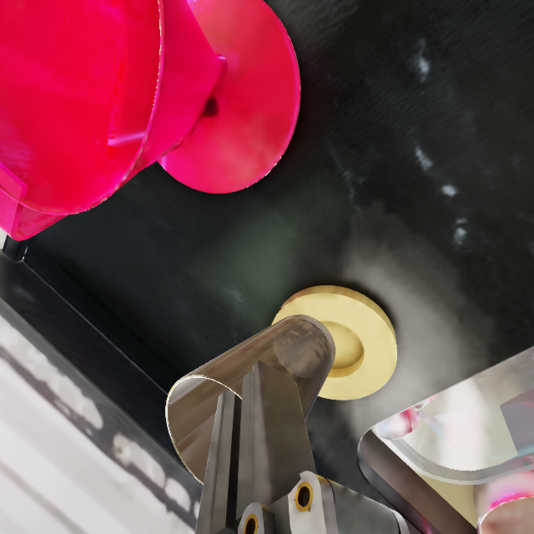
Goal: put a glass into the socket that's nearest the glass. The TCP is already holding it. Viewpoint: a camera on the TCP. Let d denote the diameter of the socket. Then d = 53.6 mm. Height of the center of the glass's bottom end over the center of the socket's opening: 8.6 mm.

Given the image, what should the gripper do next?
Tilt the glass's rear end 12° right and 7° away from the camera, pivoting on its leading end. Shift the glass 19.5 mm right and 3.8 mm away from the camera. Then guide it straight in.

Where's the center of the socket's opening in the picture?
(329, 350)

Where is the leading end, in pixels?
(304, 344)

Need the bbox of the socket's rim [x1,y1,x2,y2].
[296, 320, 364, 377]

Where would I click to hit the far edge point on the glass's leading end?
(296, 371)

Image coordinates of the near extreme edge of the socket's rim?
(337, 322)

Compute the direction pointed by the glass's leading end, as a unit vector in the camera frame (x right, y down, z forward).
[0.48, -0.18, 0.86]

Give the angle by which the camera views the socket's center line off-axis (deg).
37

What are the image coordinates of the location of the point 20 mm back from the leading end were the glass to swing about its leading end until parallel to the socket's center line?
(298, 360)

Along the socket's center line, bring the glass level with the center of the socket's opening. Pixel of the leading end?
(306, 338)
